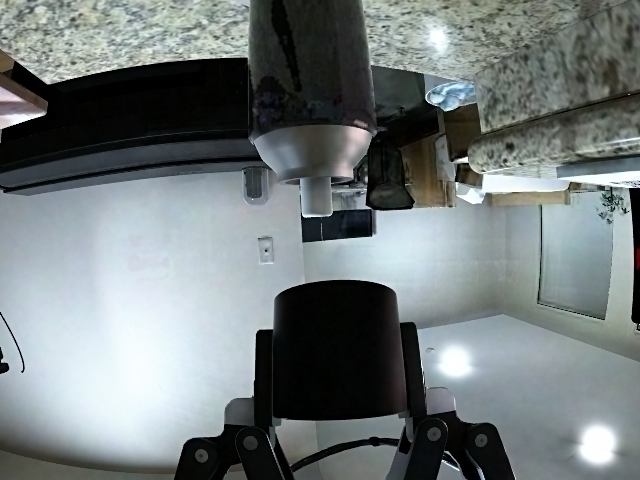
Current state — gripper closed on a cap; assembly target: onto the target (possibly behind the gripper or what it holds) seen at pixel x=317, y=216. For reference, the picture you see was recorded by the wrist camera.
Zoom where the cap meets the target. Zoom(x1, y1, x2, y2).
zoom(190, 150, 450, 410)
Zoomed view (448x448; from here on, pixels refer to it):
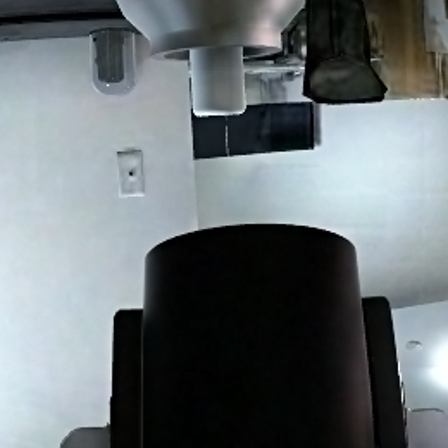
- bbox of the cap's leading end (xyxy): [145, 223, 355, 290]
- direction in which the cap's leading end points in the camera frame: [-0.02, -0.87, 0.49]
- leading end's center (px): (250, 263)
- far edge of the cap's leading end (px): (249, 290)
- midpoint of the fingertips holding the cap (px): (251, 306)
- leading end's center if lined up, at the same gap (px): (228, 268)

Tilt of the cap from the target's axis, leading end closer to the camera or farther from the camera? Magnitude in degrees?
farther, 34 degrees

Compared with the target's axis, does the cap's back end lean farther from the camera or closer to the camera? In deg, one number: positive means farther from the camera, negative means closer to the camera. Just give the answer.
-34
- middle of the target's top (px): (219, 115)

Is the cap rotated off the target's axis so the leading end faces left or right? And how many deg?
right, 1 degree

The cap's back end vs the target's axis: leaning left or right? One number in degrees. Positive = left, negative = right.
1
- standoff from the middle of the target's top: 36.1 mm
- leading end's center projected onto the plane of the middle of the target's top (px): (242, 113)
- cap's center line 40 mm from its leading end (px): (256, 429)
